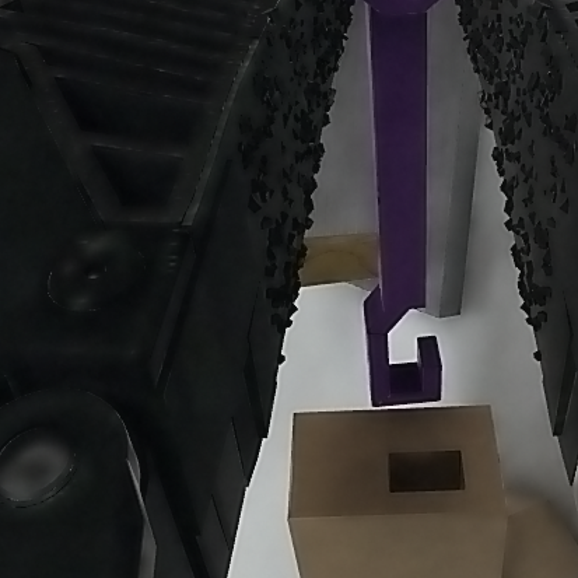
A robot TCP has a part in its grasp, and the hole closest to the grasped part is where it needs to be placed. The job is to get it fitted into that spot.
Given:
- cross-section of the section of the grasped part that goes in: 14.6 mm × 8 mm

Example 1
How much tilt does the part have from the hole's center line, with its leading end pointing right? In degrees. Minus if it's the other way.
-1

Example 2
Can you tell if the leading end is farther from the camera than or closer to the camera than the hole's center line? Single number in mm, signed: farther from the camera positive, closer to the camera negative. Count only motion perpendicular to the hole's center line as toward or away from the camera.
10.8

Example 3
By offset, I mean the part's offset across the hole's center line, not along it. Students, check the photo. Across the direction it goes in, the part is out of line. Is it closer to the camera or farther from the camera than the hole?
Farther

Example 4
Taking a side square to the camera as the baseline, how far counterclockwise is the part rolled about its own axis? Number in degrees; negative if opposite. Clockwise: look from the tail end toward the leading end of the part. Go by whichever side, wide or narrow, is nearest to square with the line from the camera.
6

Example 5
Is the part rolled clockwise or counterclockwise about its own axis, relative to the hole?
counterclockwise

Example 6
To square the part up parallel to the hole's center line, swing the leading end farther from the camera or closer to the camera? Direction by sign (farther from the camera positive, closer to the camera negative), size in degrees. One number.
-1

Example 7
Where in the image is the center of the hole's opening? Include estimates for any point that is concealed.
(425, 471)

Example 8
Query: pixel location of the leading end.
(404, 389)

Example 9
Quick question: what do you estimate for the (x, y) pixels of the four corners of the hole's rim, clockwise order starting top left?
(387, 452), (460, 450), (465, 490), (389, 492)

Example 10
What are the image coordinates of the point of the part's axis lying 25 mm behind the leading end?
(402, 312)

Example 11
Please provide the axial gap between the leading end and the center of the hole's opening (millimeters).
14.0

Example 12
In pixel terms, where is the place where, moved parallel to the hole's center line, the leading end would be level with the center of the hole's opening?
(405, 427)

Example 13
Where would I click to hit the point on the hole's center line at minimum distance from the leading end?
(425, 433)
